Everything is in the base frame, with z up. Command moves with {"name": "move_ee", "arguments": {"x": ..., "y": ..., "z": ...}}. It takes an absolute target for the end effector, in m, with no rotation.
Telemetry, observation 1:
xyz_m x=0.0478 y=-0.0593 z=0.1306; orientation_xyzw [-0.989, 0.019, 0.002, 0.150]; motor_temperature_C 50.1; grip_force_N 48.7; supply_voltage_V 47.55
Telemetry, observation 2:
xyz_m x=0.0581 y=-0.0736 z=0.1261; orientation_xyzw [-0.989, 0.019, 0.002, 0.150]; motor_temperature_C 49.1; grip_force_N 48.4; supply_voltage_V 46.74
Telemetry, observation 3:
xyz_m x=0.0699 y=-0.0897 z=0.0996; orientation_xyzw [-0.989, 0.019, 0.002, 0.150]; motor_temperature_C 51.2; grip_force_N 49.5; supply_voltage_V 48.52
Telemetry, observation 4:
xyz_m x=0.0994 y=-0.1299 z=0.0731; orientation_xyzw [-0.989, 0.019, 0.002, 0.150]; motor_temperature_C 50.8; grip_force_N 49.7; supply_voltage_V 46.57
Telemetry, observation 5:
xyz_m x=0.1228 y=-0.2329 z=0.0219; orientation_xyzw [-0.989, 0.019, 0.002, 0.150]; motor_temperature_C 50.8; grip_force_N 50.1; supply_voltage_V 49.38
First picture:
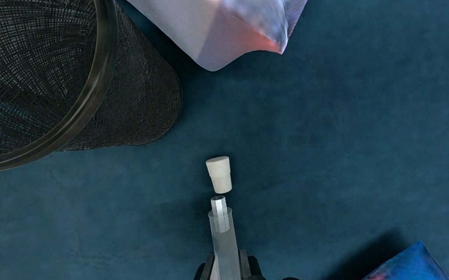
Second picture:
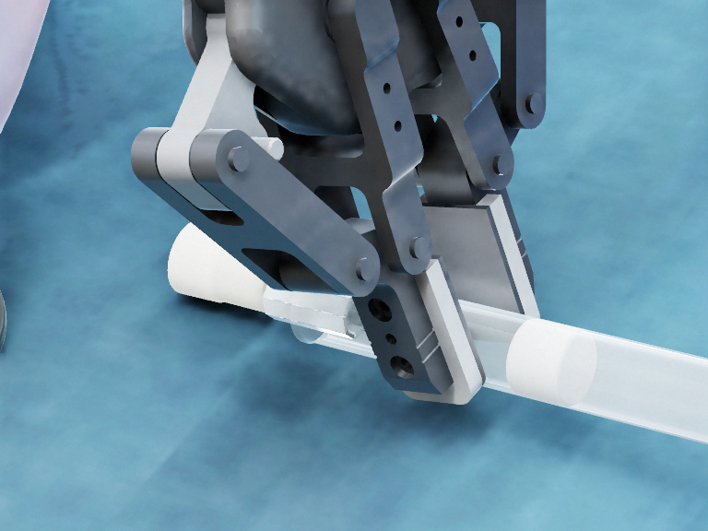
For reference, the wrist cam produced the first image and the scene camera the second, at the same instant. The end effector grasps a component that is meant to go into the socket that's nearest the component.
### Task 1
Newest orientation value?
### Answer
[-0.989, 0.019, 0.002, 0.150]
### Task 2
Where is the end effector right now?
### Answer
x=0.1228 y=-0.2329 z=0.0219
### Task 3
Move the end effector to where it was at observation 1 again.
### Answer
{"name": "move_ee", "arguments": {"x": 0.0478, "y": -0.0593, "z": 0.1306}}
